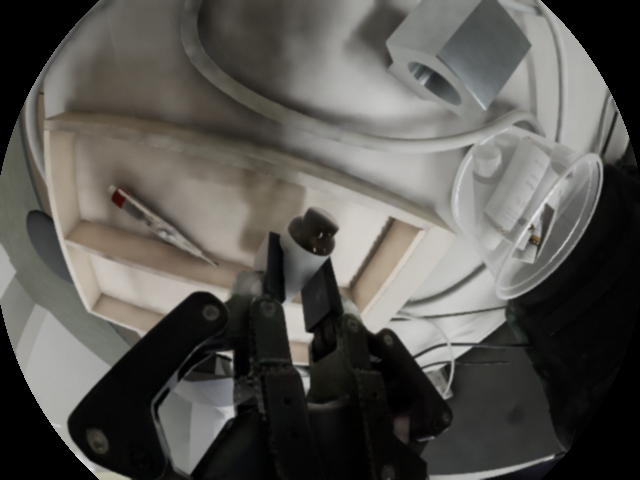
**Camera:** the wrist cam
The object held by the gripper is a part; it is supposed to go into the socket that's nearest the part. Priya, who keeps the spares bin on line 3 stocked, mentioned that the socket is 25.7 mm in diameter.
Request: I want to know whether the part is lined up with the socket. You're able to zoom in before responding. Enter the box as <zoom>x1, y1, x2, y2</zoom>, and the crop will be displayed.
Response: <zoom>220, 0, 590, 370</zoom>
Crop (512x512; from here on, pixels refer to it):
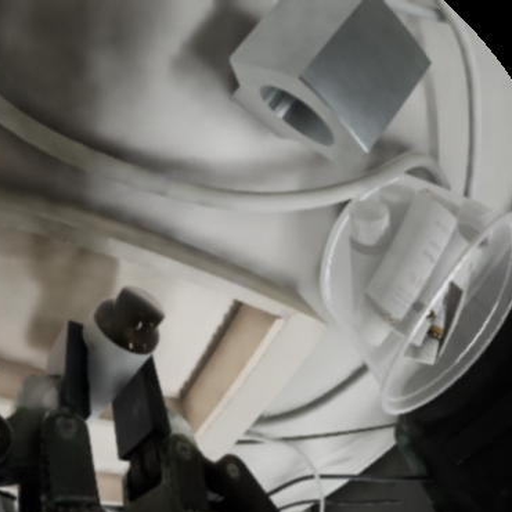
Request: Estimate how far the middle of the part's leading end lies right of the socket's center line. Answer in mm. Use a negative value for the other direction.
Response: -1.9
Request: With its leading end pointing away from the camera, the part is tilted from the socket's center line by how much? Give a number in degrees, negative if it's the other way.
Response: 1
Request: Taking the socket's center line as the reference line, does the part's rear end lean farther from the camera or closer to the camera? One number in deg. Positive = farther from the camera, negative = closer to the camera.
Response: -1
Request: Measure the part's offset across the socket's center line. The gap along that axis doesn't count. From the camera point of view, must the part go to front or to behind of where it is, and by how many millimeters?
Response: To behind, 5.9 mm
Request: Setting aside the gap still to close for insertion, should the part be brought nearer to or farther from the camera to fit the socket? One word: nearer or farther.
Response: farther
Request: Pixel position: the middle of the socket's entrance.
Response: [296, 115]
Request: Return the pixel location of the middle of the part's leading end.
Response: [144, 302]
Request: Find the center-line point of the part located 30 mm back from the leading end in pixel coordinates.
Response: [99, 364]
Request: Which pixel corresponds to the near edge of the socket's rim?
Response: [306, 104]
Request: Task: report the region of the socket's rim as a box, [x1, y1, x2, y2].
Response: [259, 85, 334, 145]
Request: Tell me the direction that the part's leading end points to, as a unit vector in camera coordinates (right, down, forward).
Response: [0.52, -0.70, -0.49]
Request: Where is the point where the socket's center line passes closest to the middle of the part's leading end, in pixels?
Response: [153, 299]
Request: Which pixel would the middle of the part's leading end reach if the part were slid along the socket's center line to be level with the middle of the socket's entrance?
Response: [295, 106]
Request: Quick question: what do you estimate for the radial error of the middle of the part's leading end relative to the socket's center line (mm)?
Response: 6.2 mm
